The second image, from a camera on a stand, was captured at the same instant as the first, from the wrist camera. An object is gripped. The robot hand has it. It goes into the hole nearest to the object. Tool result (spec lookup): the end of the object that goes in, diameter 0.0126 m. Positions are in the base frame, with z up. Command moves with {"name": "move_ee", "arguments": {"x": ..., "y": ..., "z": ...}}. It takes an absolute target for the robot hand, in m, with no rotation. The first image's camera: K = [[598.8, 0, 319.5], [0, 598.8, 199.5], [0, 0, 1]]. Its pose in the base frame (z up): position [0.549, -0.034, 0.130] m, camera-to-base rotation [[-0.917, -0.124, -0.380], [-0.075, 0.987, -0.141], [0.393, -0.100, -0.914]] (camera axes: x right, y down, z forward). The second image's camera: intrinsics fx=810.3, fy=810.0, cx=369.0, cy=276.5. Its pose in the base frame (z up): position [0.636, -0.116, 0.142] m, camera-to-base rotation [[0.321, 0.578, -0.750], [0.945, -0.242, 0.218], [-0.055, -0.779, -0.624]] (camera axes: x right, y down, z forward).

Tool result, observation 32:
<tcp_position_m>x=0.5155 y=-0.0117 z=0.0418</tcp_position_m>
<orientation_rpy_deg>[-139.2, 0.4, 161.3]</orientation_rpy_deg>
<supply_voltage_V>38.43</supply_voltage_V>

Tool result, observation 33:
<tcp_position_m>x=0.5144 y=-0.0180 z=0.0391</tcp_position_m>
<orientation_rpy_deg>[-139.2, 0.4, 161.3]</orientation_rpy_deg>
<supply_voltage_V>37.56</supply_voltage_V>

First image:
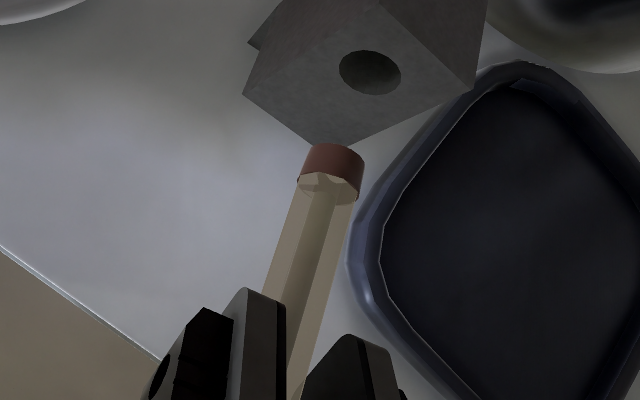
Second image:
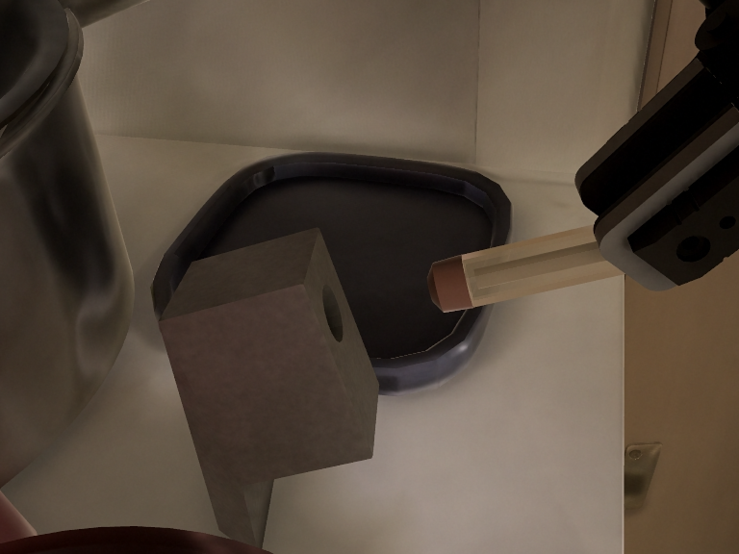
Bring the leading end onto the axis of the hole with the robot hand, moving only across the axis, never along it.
{"name": "move_ee", "arguments": {"x": 0.5121, "y": -0.0167, "z": 0.0373}}
